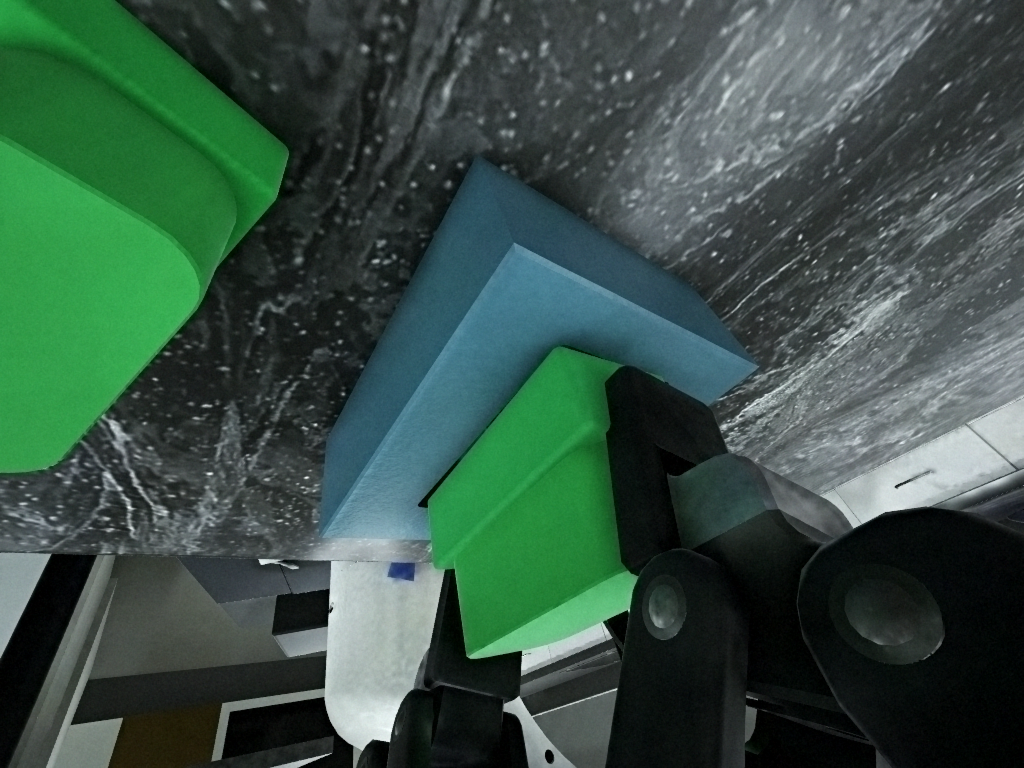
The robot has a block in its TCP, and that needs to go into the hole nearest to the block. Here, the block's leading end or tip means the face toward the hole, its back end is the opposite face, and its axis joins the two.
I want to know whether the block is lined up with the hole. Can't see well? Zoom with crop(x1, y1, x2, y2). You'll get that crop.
crop(220, 178, 810, 768)
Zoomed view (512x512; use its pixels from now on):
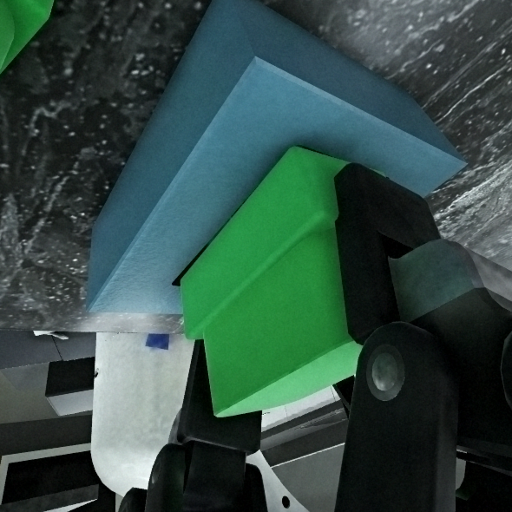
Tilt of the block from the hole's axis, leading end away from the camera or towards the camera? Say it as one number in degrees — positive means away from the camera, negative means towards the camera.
-1
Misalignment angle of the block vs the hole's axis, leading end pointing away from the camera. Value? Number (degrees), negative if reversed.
-1
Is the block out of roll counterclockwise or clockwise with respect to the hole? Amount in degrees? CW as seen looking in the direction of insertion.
Counterclockwise, 3 degrees
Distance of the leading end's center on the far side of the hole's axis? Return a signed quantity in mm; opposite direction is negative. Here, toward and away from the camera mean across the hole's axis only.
-3.8
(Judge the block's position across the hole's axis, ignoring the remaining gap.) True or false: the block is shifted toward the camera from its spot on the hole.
True
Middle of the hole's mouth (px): (271, 236)
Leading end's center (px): (271, 232)
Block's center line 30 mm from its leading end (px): (303, 339)
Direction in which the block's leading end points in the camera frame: [-0.22, -0.75, 0.62]
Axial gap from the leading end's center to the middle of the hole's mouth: 0.7 mm
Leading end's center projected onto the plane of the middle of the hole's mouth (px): (270, 229)
